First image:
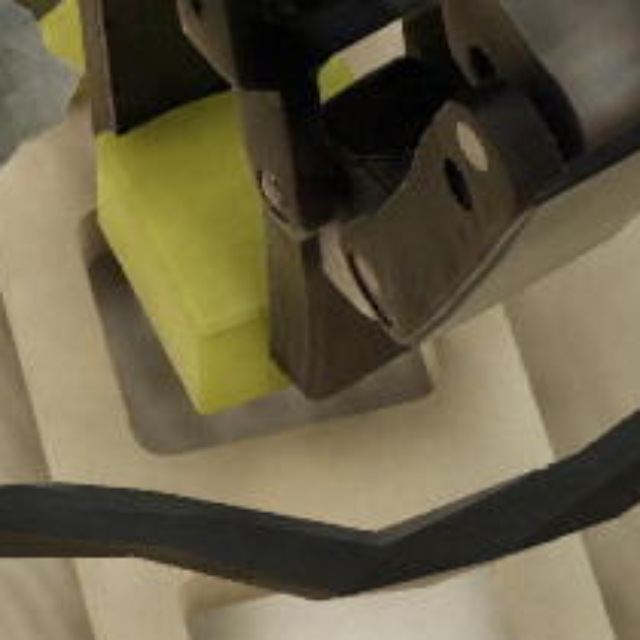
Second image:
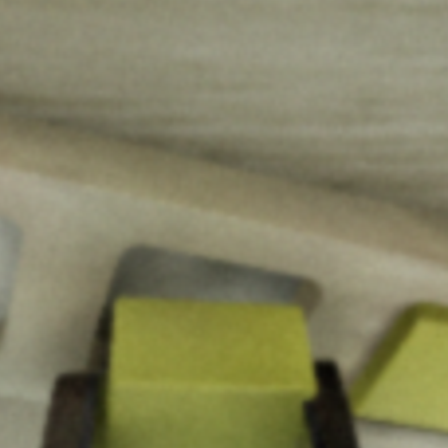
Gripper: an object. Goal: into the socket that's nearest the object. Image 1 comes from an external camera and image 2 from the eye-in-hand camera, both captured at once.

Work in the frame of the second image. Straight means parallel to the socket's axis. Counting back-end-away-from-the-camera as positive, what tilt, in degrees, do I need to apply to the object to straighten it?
-3 degrees
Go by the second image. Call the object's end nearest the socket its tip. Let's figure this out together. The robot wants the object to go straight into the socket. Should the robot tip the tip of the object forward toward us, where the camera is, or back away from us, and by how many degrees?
Back away from us, 3 degrees.
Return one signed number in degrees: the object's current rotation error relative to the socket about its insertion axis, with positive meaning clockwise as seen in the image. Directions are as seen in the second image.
-10
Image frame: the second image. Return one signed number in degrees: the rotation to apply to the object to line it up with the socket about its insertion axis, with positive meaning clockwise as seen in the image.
10
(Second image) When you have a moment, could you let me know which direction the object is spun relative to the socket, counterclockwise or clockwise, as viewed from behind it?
Counterclockwise
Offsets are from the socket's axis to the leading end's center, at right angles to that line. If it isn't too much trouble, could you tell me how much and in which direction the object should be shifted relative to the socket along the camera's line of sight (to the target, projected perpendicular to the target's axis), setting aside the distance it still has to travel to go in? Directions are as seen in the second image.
2 mm toward the camera
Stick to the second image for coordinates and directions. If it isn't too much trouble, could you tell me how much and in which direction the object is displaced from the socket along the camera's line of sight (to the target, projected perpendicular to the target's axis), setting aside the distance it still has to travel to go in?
2 mm away from the camera
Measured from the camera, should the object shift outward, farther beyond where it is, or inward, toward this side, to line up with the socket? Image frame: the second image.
Inward
